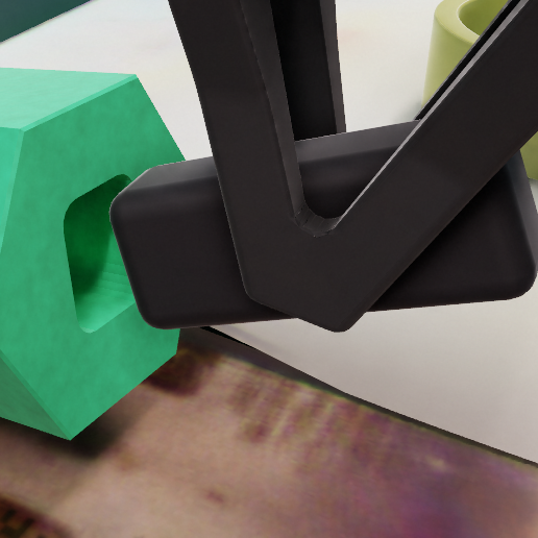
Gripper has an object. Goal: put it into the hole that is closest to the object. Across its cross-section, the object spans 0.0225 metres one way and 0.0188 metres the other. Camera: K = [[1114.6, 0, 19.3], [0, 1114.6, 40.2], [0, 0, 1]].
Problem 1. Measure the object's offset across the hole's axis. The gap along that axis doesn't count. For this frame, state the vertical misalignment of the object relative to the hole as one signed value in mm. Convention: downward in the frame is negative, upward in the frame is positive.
+1.6 mm
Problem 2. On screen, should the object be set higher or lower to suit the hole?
lower
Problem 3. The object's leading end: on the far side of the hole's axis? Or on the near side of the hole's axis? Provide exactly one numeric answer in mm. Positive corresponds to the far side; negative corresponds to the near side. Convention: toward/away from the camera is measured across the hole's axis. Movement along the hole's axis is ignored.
-5.4
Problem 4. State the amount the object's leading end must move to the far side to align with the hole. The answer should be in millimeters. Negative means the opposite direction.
5.4
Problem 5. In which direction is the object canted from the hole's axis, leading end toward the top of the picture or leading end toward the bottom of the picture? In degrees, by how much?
15° down
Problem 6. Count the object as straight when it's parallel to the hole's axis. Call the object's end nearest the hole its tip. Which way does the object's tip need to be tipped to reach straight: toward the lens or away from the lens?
Away from the lens, by 6°.
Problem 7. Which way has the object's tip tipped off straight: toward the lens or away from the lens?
Toward the lens, by 6°.
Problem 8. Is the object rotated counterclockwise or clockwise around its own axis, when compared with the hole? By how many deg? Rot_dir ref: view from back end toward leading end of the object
0°
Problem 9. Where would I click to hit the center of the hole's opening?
(106, 252)
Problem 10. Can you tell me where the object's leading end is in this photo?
(140, 248)
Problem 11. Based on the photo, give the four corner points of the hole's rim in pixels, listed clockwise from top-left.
(59, 207), (131, 166), (149, 292), (80, 341)
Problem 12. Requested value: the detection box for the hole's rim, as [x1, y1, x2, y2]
[59, 166, 149, 341]
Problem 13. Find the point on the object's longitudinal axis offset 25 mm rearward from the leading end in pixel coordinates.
(290, 228)
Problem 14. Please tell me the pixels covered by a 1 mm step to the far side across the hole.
3.6
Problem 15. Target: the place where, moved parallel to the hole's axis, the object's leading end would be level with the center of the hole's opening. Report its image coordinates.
(89, 239)
